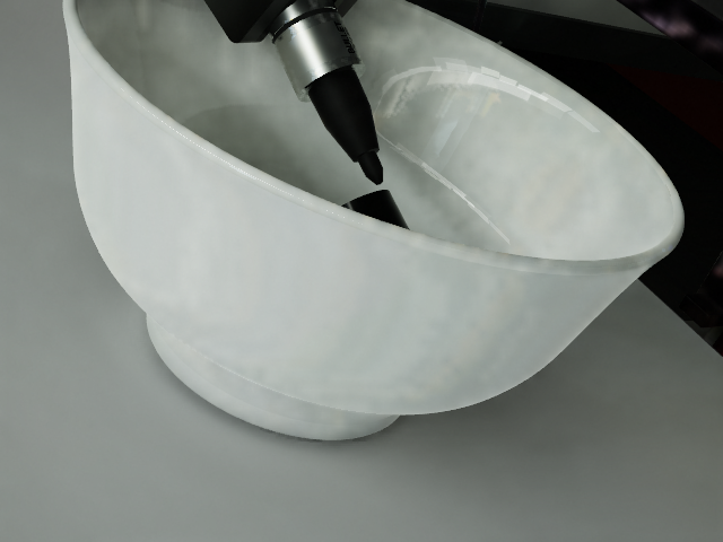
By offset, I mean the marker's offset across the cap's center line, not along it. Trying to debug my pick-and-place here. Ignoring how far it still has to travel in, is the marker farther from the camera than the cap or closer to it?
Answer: Closer

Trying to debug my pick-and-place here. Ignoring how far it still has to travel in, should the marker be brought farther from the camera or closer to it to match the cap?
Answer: Farther

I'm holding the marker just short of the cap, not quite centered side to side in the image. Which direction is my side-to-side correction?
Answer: Leftward.

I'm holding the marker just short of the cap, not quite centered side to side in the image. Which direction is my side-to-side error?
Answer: Rightward.

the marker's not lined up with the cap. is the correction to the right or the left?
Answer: to the left
